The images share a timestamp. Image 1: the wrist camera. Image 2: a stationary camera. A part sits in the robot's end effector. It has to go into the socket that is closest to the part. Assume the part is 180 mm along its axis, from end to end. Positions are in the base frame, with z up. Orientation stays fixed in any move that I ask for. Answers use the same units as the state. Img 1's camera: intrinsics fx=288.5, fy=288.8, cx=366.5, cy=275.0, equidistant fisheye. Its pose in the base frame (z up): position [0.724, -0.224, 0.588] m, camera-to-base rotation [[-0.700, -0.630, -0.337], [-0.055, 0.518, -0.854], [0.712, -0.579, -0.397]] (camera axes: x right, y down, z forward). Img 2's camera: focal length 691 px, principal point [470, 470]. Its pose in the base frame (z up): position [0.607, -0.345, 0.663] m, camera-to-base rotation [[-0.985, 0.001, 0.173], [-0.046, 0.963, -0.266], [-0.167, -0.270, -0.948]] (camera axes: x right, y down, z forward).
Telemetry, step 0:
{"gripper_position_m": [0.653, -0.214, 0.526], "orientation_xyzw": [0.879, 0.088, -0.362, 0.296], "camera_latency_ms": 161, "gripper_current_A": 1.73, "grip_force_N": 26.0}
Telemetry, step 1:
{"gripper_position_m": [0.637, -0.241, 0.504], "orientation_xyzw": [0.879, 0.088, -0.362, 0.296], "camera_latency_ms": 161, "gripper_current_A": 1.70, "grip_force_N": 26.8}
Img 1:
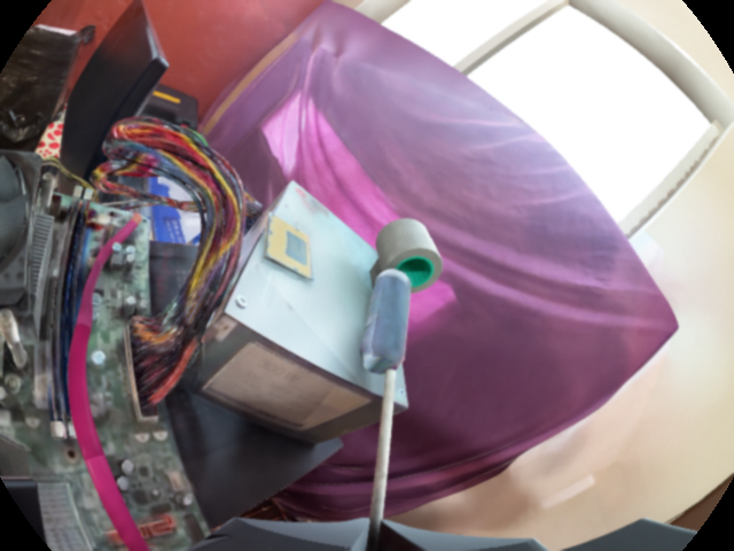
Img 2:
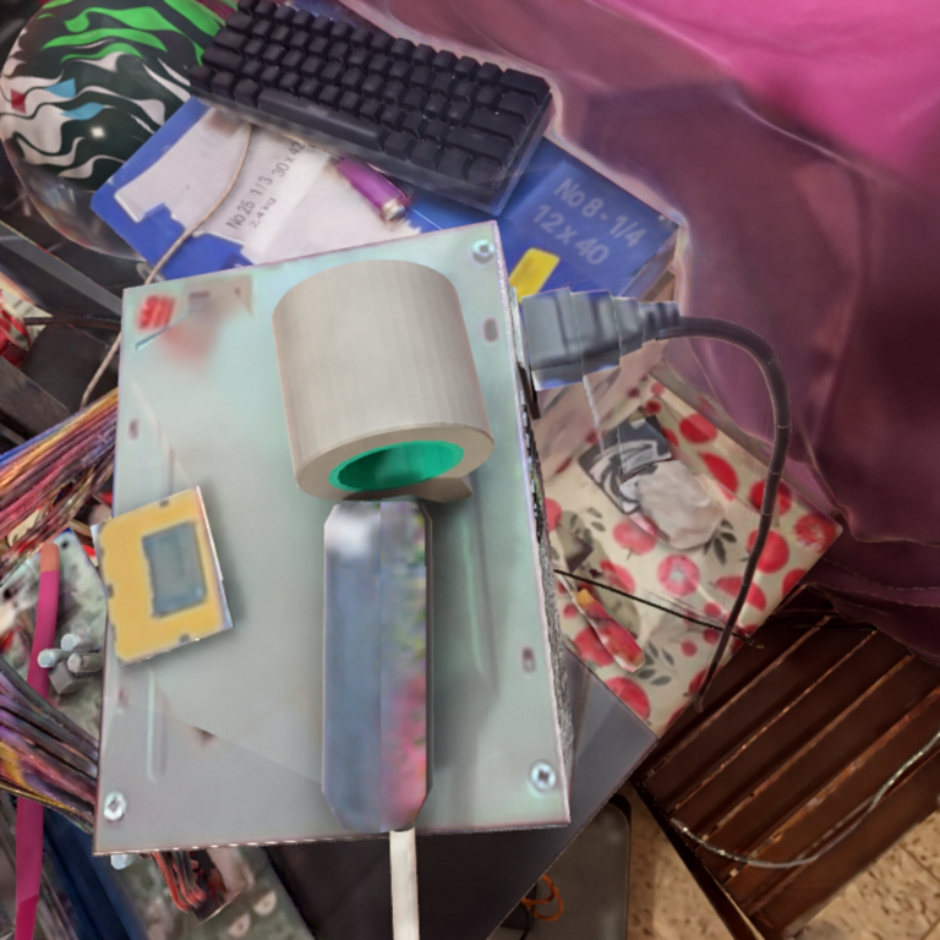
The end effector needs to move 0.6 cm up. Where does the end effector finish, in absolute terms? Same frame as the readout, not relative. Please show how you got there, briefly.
Now at [0.637, -0.241, 0.504]
Move by [0.000, 0.000, 0.006]
x: 0.637 + 0.000 = 0.637
y: -0.241 + 0.000 = -0.241
z: 0.504 + 0.006 = 0.510
Final answer: [0.637, -0.241, 0.510]
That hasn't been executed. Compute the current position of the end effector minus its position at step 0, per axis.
[-0.016, -0.027, -0.022]
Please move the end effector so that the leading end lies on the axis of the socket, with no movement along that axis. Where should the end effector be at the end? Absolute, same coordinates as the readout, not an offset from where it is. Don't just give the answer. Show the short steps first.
Now at [0.637, -0.241, 0.504]
Move by [-0.007, -0.002, 0.011]
x: 0.637 - 0.007 = 0.630
y: -0.241 - 0.002 = -0.243
z: 0.504 + 0.011 = 0.515
Final answer: [0.630, -0.243, 0.515]
